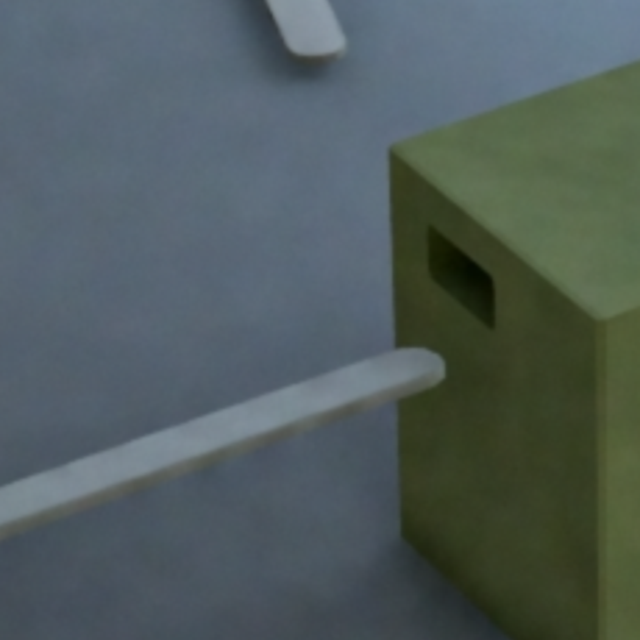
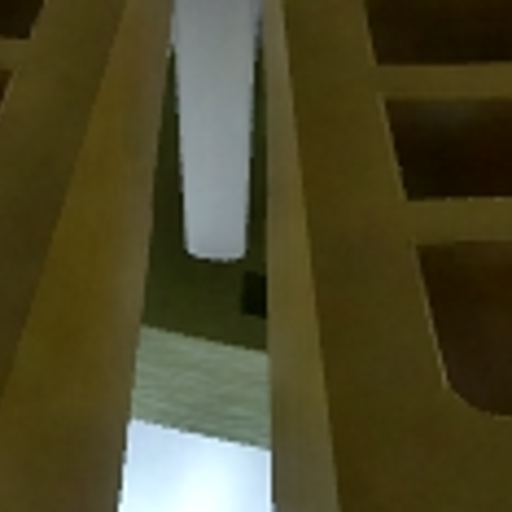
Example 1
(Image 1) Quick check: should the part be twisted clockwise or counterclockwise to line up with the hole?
clockwise

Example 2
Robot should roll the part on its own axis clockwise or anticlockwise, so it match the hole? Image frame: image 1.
clockwise

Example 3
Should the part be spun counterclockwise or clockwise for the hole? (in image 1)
Clockwise

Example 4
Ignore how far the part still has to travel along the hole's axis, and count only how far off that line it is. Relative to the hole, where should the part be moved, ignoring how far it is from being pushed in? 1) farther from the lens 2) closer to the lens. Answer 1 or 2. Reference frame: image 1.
1

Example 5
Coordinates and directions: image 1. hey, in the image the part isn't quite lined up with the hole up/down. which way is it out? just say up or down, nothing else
down

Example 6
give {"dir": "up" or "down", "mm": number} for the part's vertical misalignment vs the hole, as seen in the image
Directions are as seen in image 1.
{"dir": "down", "mm": 5.9}
